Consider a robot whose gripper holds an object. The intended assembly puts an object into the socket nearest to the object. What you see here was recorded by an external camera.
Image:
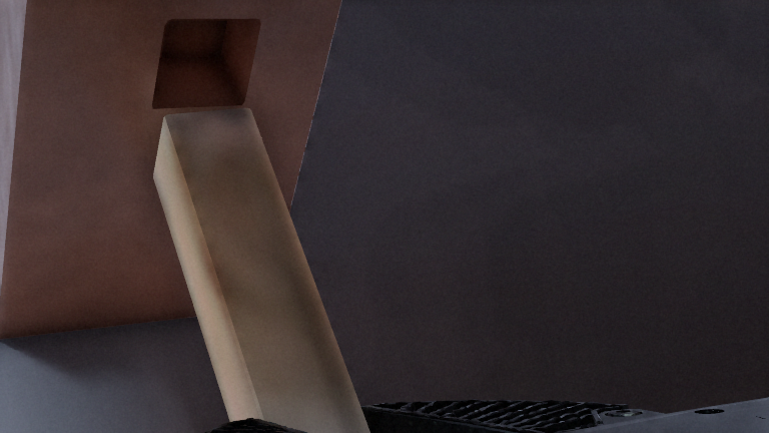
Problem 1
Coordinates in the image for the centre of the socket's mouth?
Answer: [206, 63]
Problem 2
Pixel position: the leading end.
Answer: [200, 140]
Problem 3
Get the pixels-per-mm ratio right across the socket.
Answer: 5.3
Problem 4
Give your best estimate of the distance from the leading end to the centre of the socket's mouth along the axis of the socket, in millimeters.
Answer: 5
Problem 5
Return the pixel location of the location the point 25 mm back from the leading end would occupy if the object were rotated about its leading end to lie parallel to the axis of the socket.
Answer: [239, 227]
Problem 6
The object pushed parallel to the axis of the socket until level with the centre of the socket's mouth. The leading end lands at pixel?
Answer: [193, 124]
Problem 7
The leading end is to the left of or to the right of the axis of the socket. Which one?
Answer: Left
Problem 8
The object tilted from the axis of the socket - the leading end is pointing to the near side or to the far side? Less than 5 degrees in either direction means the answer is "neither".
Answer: Near side
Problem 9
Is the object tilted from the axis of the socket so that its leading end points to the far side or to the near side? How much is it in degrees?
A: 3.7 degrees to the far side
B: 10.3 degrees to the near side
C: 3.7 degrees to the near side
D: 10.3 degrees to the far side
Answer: B
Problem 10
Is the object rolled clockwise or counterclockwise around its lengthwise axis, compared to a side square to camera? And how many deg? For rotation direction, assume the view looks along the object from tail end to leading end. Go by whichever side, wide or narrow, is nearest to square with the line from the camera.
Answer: 18.3 degrees clockwise
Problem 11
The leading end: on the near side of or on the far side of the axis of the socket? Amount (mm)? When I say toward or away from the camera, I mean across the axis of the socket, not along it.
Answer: 13 mm to the far side
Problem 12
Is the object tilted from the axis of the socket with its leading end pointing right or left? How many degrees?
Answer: 5.2 degrees right
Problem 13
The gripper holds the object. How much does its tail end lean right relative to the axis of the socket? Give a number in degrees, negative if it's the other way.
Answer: -5.2
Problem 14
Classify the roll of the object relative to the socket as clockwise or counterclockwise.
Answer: Counterclockwise
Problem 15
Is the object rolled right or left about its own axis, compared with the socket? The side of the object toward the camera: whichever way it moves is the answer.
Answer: Left
